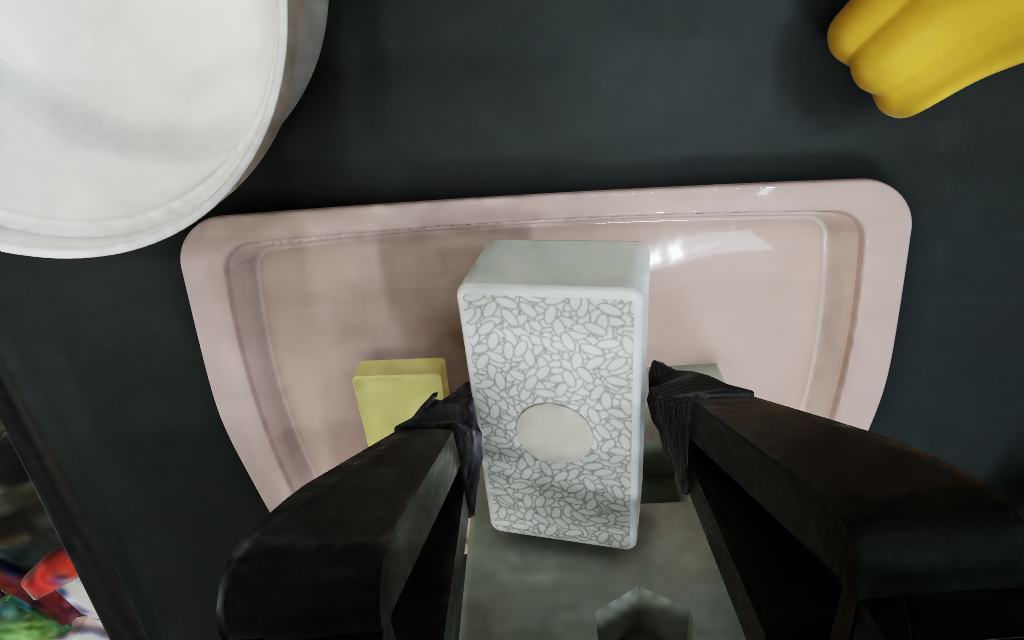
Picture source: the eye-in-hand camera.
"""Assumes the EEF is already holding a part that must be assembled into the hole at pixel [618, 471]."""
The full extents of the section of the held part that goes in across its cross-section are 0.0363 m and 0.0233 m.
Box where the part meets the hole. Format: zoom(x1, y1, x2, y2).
zoom(260, 110, 790, 640)
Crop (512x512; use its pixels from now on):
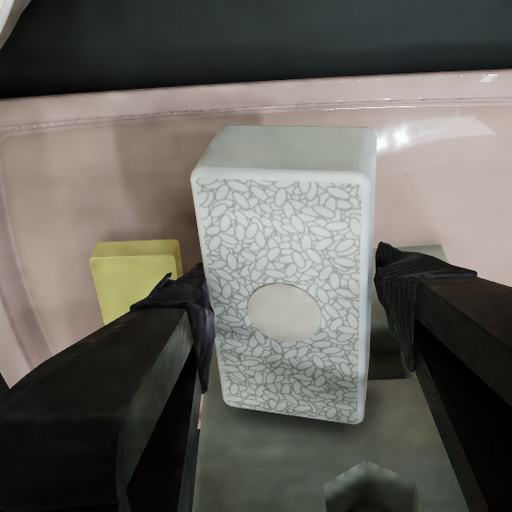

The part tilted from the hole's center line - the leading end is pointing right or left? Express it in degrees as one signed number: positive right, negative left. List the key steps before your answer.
Leading end at (299, 383)
50 mm back along its center line: (289, 229)
If it were straight, that would be at (289, 229)
The difference has a component of 0.8 px left
At about 4.42 px/mm, that's 0.8 / 4.42 = 0.2 mm
Its back end leans asin(0.2 / 50) = 0° that way
Final answer: 0

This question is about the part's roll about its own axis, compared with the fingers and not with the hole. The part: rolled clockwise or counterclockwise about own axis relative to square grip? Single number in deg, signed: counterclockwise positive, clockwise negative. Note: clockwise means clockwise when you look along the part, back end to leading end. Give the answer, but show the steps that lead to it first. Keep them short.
Across its leading end, its midline runs from (236, 375) to (365, 391)
Square in the fingers, that would run from (234, 388) to (364, 378)
So it's rolled about 15° clockwise
Final answer: -15

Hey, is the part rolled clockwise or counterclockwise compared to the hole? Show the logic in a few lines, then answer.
Across its leading end, its midline runs from (236, 375) to (365, 391)
Matched to the hole, that would run from (234, 386) to (364, 380)
So it's rolled about 13° clockwise
Final answer: clockwise

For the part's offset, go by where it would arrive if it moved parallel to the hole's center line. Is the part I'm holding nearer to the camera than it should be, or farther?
It's nearer than it should be.
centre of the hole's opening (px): (345, 349)
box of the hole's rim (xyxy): [280, 317, 420, 384]
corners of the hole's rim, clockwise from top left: (280, 323), (401, 317), (420, 377), (283, 384)
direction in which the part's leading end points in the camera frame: [0.09, 0.85, 0.51]

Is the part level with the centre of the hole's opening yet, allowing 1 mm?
no
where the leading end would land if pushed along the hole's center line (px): (299, 390)
